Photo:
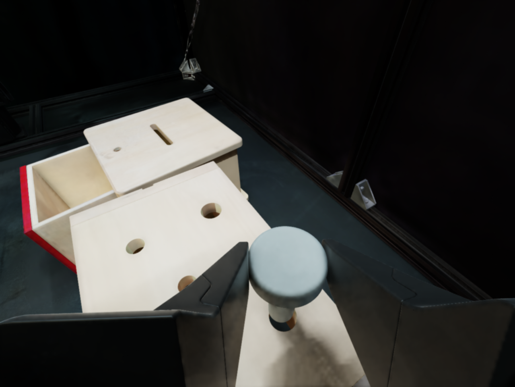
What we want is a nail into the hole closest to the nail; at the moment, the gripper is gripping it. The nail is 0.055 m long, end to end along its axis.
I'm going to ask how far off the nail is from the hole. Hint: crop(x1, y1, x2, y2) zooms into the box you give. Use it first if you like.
crop(230, 260, 330, 360)
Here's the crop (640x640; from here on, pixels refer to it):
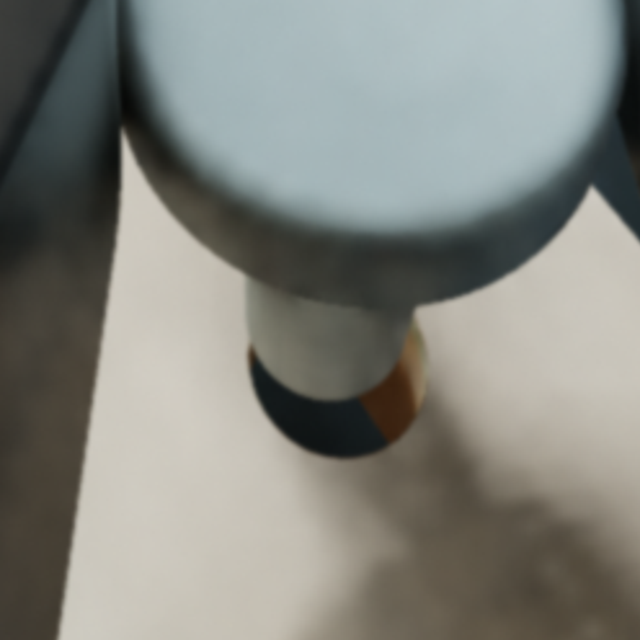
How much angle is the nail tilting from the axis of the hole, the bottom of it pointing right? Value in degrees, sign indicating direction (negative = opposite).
0
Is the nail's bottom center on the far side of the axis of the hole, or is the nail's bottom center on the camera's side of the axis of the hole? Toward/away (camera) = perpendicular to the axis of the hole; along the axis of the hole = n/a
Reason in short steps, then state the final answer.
Bottom at (326, 316), hole at (338, 359)
Gap along the axis ≈ 5.3 mm
Pushed straight in, it lands at (322, 337)
Its miss has a component of 18.2 px away from the camera
Scale that way ≈ 11.68 px/mm
Offset = 18.2 / 11.68 = 1.6 mm
Answer: far side
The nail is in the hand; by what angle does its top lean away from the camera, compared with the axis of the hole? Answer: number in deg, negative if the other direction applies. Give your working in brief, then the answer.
If it were straight, the nail would be seen about 20° from end-on
It's seen about 21° from end-on
Its top leans 21 - 20 = 1° away from the camera, so its bottom points towards the camera
Answer: 1
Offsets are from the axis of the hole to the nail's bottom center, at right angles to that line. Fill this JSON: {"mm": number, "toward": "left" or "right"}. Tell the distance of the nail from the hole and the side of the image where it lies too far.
{"mm": 1.6, "toward": "left"}
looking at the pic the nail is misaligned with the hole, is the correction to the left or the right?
to the right
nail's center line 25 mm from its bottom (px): (342, 189)
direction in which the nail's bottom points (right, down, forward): [0.02, 0.71, 0.70]
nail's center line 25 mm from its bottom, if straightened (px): (343, 195)
